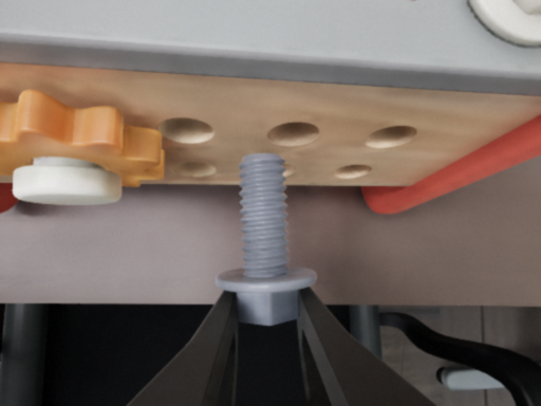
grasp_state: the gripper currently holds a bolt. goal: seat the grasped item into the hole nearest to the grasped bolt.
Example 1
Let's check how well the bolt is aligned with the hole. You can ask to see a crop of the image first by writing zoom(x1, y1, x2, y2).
zoom(140, 60, 390, 310)
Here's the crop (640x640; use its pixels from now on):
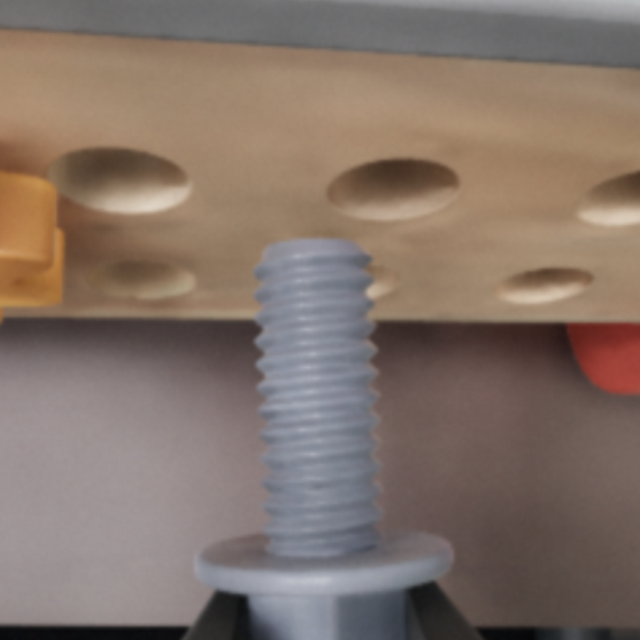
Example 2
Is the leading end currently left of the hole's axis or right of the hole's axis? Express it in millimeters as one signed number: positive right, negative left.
-10
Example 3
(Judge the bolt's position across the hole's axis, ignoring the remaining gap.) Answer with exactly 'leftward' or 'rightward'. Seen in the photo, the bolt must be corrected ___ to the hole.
rightward
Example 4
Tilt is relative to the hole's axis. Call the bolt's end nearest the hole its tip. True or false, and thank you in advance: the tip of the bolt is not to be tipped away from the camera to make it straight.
False
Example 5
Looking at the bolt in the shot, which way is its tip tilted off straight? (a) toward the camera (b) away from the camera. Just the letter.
a
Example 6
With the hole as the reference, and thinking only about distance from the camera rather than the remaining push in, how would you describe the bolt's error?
Further from the camera than the target
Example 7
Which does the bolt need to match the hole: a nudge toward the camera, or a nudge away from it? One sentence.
It needs a nudge toward the camera.
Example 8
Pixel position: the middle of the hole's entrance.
[393, 191]
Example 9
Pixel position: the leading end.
[316, 248]
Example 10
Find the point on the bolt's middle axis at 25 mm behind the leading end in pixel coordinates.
[323, 440]
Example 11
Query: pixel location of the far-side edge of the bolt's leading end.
[319, 258]
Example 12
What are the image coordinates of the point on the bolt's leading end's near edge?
[312, 236]
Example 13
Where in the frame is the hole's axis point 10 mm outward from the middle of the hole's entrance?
[397, 262]
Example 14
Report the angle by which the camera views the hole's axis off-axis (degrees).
63
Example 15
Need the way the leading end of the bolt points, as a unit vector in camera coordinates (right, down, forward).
[-0.04, -1.00, 0.05]
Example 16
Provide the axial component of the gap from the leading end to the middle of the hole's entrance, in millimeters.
7
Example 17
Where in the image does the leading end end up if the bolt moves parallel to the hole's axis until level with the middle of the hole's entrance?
[314, 199]
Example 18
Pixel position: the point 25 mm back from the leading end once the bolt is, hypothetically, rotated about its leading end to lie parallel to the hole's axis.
[323, 437]
